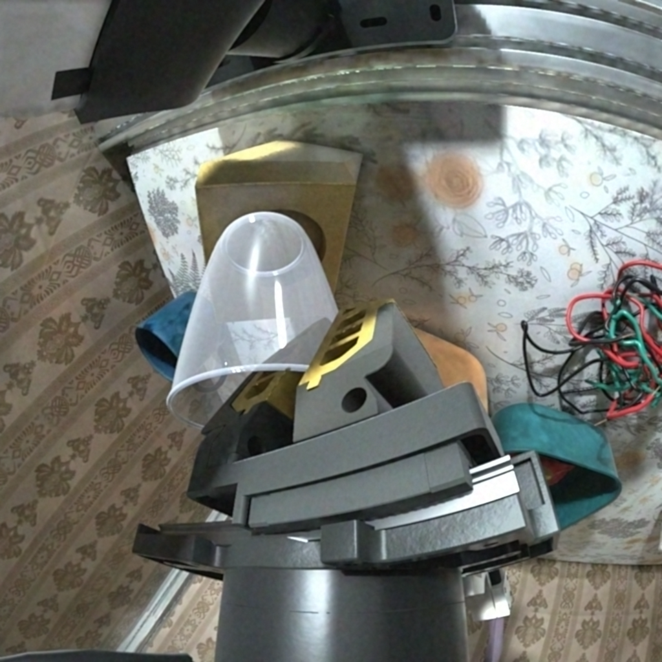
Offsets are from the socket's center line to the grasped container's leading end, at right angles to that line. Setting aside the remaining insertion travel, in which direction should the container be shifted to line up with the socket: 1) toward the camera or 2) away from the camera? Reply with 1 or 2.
2

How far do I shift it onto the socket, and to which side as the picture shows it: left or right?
7.5 mm to the right

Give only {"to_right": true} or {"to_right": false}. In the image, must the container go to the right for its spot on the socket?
{"to_right": true}

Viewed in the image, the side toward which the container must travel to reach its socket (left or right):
Right

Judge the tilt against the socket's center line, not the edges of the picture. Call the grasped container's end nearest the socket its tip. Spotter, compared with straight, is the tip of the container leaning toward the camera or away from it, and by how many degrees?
Toward the camera, 6°

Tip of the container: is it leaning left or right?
Right.

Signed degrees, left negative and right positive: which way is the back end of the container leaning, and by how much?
-4°

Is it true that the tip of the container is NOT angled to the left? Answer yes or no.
yes
